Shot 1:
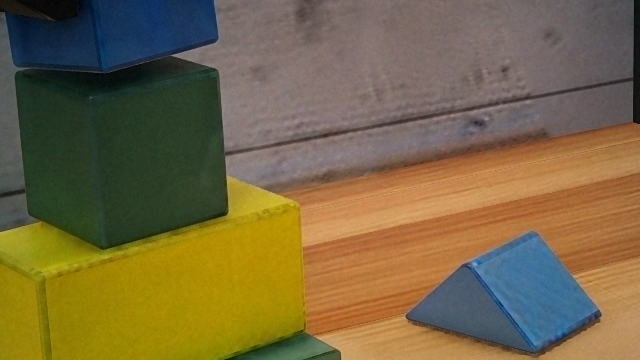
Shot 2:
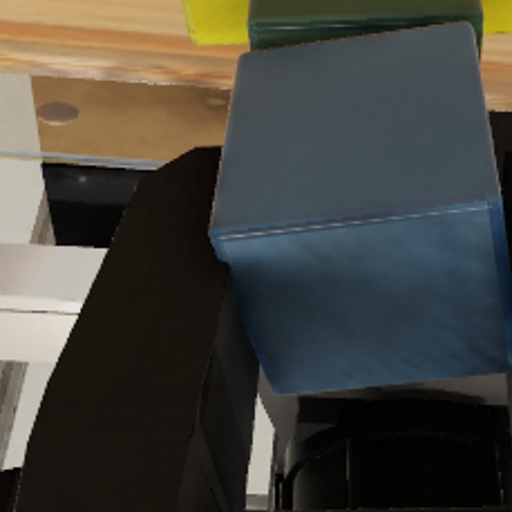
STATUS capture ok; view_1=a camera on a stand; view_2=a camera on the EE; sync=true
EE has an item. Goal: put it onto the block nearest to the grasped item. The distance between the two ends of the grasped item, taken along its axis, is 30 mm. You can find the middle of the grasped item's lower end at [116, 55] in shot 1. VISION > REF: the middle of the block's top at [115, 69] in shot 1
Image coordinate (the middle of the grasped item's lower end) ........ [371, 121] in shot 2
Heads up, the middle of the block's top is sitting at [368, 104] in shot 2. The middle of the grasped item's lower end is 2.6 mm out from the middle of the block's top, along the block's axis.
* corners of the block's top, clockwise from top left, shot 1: [10, 70], [139, 43], [222, 67], [88, 97]
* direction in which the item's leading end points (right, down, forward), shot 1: [0.12, 0.96, 0.23]
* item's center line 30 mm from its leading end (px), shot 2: [374, 311]
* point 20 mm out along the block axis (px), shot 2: [373, 228]
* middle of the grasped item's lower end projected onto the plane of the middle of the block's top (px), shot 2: [370, 106]
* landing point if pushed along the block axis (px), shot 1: [117, 69]
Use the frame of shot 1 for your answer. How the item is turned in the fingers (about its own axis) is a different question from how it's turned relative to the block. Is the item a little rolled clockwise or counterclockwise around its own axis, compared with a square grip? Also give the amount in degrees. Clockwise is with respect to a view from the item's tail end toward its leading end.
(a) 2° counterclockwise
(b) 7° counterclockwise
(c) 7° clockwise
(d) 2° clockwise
b
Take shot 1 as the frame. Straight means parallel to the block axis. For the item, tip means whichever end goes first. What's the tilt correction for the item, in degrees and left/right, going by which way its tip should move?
4° left
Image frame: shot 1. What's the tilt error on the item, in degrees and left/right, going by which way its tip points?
4° right
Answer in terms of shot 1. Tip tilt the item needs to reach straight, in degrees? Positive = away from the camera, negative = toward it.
+5°
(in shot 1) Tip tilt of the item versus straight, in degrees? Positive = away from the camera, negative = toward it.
-5°
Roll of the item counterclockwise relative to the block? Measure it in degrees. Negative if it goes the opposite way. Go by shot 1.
8
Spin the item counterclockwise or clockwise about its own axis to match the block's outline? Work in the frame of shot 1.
clockwise
